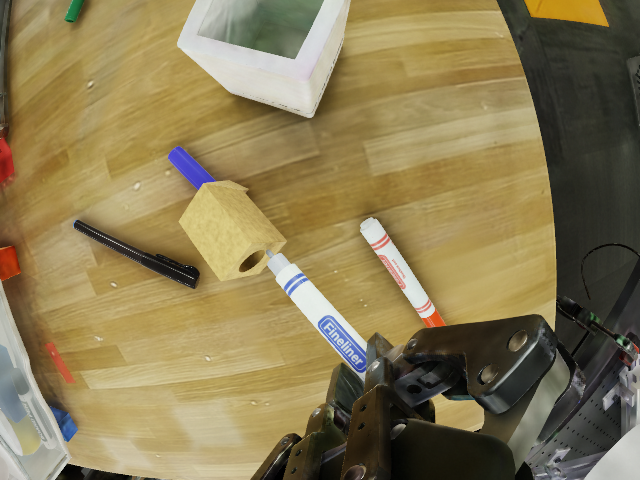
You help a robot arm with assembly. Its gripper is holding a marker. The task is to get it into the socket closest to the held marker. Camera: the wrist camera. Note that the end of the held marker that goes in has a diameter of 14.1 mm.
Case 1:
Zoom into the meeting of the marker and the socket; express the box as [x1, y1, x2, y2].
[210, 200, 340, 330]
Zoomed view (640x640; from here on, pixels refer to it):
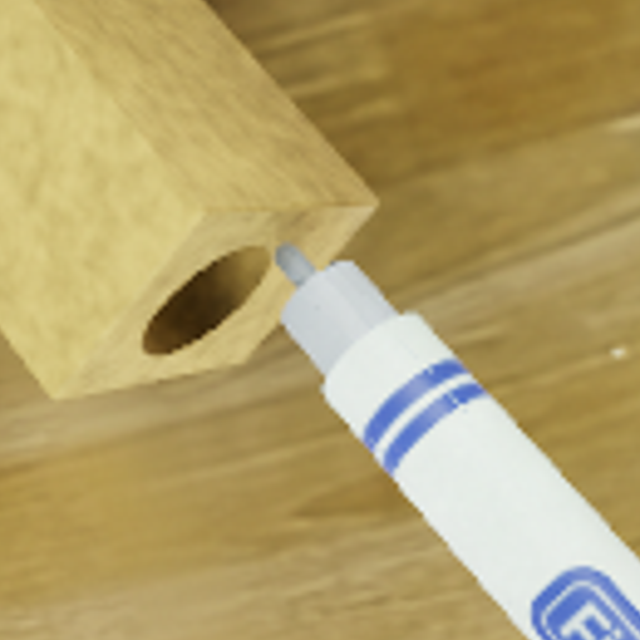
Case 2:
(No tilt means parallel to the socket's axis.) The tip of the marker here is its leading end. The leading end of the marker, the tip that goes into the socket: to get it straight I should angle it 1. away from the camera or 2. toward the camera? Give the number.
2
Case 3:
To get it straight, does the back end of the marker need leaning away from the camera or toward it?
Away from the camera
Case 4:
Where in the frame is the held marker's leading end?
[279, 246]
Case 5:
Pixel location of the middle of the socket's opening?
[207, 301]
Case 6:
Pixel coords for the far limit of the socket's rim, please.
[225, 320]
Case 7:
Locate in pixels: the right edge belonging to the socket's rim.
[269, 249]
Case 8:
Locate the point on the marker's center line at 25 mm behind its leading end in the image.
[410, 402]
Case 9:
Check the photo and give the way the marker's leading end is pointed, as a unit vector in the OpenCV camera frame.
[-0.65, -0.68, 0.33]
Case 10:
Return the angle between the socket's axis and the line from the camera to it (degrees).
70
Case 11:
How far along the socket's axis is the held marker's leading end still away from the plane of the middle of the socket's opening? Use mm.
0.9 mm
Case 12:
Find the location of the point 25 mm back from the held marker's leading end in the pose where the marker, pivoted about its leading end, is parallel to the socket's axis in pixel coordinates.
[415, 404]
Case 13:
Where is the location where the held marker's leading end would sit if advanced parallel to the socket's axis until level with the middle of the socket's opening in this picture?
[274, 241]
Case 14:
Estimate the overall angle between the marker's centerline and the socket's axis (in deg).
5
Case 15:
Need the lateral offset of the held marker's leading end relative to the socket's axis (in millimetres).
10.8
